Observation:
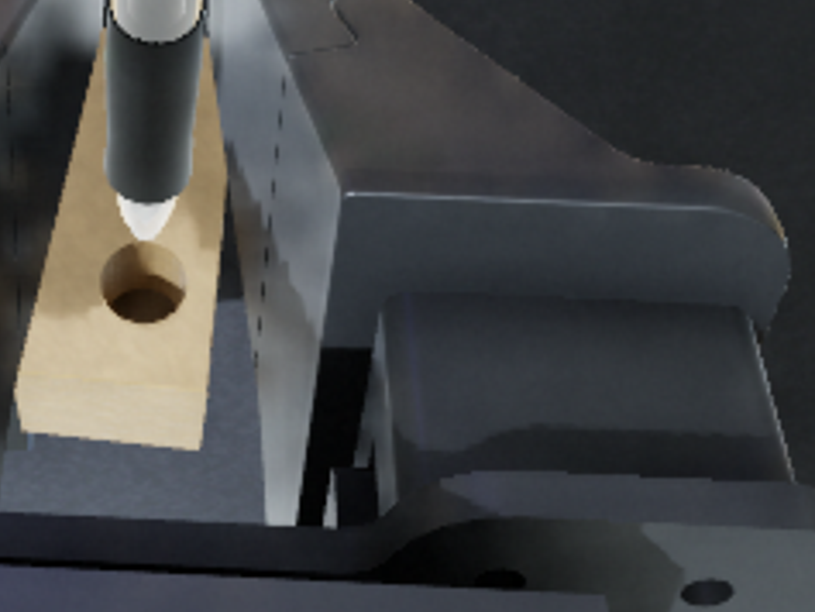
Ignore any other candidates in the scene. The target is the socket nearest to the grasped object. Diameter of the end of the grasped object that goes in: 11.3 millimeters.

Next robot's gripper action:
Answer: Swing the grasped object's back end 4.7 deg to the near side, pivoting on its leading end. Then push it straight in.
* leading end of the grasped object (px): (145, 228)
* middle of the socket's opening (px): (143, 282)
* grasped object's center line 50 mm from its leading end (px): (154, 30)
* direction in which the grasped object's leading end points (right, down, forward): [-0.02, 0.55, 0.84]
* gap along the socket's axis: 21.2 mm
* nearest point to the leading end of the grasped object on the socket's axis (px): (144, 228)
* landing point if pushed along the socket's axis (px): (144, 282)
